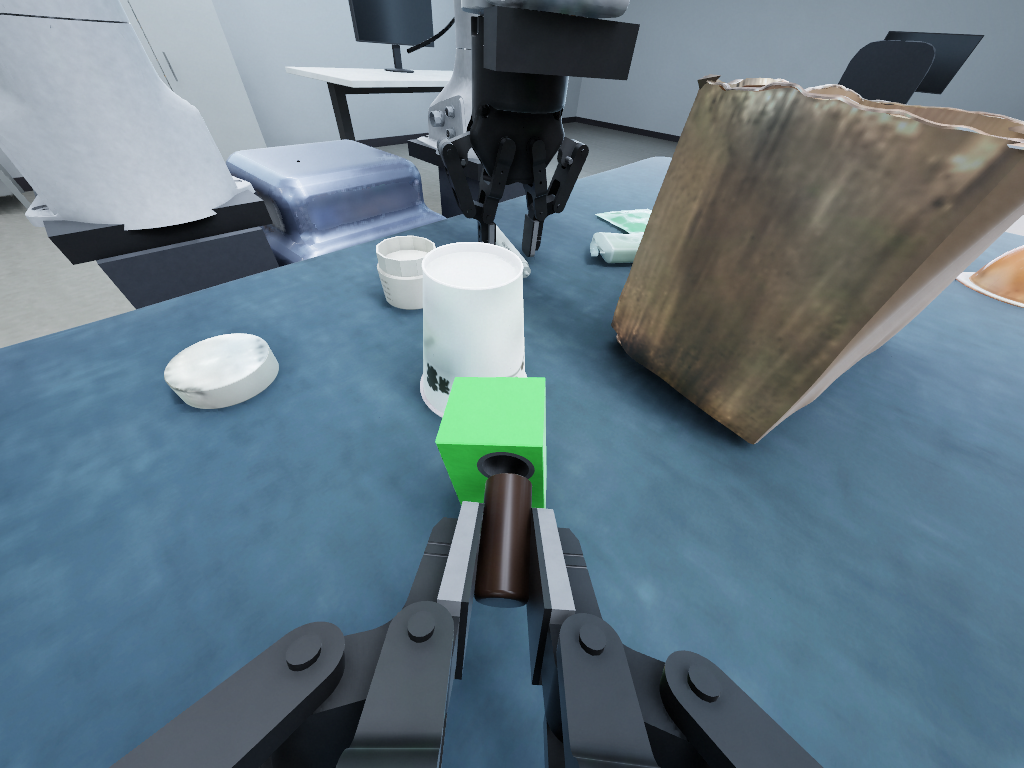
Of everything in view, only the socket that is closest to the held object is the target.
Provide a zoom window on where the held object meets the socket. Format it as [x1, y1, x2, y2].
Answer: [410, 440, 630, 660]
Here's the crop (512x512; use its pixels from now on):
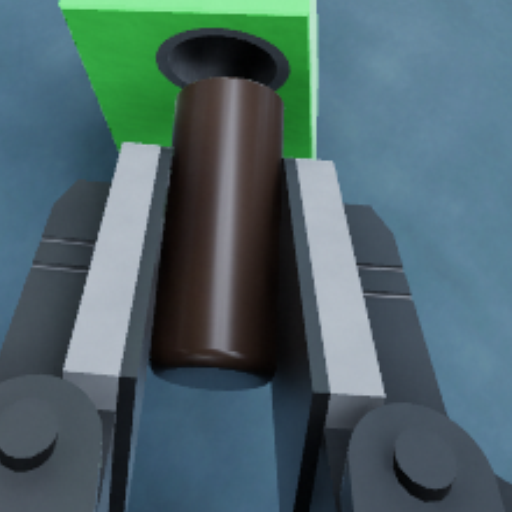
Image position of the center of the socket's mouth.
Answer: x=222, y=66
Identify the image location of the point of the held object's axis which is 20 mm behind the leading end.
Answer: x=220, y=248
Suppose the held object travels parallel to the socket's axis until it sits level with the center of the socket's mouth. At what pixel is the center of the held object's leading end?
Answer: x=234, y=61
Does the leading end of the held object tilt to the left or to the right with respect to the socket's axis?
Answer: Left
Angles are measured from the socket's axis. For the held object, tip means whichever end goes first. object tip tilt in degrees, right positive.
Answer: -2
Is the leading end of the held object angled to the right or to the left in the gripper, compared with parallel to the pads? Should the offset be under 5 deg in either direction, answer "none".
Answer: none
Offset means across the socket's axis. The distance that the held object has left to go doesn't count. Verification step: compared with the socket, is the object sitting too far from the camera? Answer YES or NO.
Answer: NO
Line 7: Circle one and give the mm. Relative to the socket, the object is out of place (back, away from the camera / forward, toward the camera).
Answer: Forward, toward the camera, 1.9 mm
